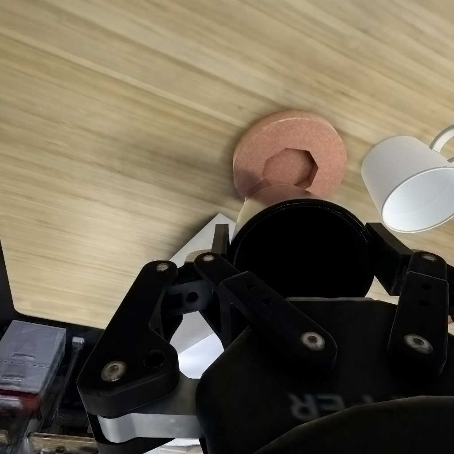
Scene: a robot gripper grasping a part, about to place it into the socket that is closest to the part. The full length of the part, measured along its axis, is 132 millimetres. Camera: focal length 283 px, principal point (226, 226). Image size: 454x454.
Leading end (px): (270, 205)
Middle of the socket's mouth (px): (288, 173)
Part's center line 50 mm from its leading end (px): (277, 222)
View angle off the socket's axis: 34°
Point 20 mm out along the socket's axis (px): (292, 184)
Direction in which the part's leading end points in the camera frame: [0.03, -0.33, 0.94]
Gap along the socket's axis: 44.5 mm
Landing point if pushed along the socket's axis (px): (265, 179)
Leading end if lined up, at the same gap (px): (296, 199)
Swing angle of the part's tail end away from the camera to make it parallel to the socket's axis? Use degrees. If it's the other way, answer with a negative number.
22
